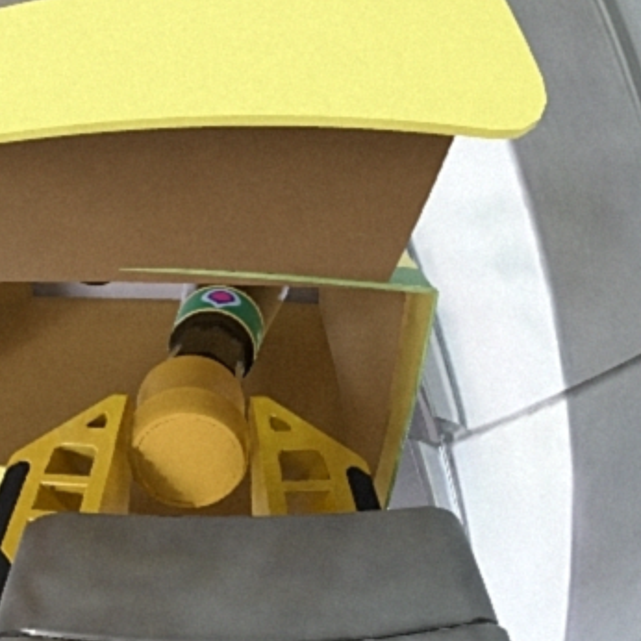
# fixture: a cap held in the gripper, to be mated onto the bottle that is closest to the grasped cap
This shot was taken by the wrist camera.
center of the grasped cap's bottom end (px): (190, 404)
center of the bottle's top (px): (198, 387)
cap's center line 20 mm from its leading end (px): (188, 436)
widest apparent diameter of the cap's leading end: 106 px
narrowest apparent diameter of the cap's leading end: 94 px
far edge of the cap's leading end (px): (175, 447)
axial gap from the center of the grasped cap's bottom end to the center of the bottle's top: 12.6 mm
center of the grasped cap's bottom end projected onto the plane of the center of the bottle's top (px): (197, 386)
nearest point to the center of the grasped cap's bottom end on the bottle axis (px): (191, 405)

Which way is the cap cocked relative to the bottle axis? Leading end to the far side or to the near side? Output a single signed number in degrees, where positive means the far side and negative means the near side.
5

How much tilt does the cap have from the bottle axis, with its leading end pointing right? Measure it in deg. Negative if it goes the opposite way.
-7

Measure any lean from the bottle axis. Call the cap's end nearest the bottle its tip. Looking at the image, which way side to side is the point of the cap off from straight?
Left

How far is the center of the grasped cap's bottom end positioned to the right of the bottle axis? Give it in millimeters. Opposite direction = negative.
-0.4
